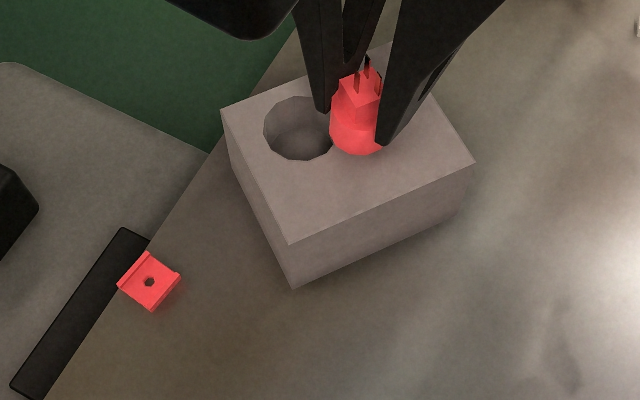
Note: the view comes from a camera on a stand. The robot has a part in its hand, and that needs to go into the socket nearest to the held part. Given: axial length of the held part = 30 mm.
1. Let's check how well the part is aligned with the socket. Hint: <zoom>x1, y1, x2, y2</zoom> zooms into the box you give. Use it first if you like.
<zoom>190, 0, 520, 330</zoom>
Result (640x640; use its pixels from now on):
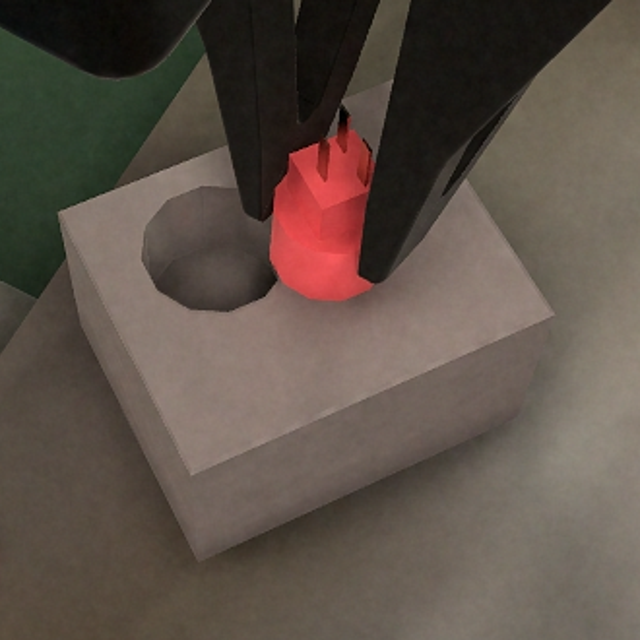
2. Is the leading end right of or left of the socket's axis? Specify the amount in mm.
16.6 mm right
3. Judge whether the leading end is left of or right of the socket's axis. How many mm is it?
16.6 mm right
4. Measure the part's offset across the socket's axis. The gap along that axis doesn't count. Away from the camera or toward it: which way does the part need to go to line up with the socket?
away
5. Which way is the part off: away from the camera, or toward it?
toward
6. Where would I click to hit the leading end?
[328, 253]
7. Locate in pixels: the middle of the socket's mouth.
[215, 247]
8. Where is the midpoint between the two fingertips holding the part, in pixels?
[330, 230]
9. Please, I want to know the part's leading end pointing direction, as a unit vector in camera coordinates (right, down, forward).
[-0.02, 0.45, 0.90]
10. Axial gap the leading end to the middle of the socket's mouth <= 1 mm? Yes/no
yes
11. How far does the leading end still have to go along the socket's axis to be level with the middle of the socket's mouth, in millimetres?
0.4 mm
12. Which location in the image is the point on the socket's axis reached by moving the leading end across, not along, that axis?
[215, 246]
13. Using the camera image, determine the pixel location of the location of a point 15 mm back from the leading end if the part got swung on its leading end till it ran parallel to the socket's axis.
[333, 196]
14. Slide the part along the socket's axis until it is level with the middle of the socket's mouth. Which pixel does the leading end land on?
[327, 254]
